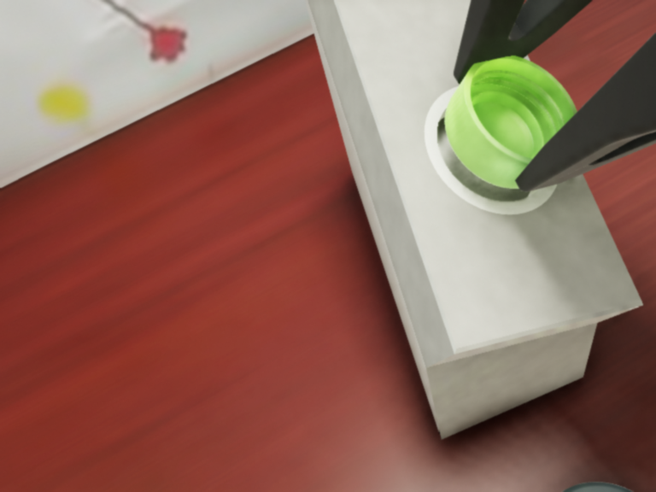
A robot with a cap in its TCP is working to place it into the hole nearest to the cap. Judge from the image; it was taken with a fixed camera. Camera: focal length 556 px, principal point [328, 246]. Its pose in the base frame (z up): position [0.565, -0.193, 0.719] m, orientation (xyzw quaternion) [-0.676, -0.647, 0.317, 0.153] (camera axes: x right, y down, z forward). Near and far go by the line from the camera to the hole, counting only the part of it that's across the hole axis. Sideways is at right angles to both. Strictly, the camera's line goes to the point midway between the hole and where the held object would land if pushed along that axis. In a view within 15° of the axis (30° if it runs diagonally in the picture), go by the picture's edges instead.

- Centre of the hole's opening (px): [493, 146]
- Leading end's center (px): [495, 138]
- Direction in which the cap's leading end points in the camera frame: [-0.25, 0.39, 0.88]
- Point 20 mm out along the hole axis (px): [533, 99]
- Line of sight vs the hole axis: 42 deg
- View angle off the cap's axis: 46 deg
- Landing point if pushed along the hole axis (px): [487, 147]
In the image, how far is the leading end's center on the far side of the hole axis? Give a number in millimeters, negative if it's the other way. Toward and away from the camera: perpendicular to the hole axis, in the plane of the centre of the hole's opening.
-1.4
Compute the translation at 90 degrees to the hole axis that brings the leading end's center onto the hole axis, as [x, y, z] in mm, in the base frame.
[-0.7, 1.5, -0.5]
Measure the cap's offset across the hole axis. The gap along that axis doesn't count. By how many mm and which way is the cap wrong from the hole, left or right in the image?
0.9 mm left
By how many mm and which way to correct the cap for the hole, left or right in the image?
0.9 mm right
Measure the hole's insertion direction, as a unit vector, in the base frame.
[-0.28, -0.41, -0.87]
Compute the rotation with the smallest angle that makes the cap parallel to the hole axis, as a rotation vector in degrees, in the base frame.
[3, 2, -2]
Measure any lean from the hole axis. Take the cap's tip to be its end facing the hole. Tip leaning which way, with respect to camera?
Toward the camera.
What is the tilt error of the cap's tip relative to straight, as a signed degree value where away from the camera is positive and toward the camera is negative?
-4°
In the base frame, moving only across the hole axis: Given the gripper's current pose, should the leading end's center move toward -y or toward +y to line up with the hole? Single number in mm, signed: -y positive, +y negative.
-1.5
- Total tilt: 4 deg
